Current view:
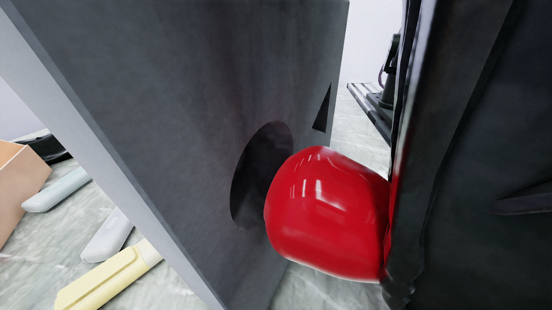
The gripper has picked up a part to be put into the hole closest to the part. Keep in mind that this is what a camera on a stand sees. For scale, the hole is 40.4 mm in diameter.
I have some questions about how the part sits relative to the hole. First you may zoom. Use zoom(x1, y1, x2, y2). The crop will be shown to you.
zoom(150, 30, 430, 310)
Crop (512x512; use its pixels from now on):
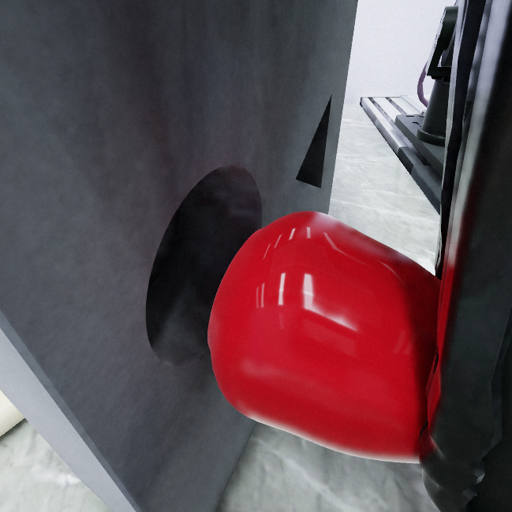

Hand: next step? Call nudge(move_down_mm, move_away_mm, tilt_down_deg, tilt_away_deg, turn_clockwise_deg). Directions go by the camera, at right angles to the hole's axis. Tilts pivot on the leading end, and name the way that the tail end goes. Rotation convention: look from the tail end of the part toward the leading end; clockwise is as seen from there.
nudge(-2.5, -1.6, -4, -4, 0)

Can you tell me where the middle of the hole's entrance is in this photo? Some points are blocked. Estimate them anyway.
[218, 266]

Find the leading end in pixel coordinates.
[236, 285]

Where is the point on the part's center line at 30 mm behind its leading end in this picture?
[397, 360]

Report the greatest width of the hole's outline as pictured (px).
211 px

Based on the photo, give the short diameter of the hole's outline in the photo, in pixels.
97 px

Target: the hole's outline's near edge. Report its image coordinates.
[160, 242]

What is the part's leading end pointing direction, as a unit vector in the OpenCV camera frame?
[-0.86, -0.33, 0.38]

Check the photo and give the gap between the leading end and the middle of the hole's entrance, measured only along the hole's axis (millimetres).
4.5 mm

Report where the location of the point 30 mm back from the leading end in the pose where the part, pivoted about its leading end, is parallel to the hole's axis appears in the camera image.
[403, 349]

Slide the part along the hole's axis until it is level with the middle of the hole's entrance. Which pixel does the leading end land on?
[217, 278]

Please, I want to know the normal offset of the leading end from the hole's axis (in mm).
2.9 mm
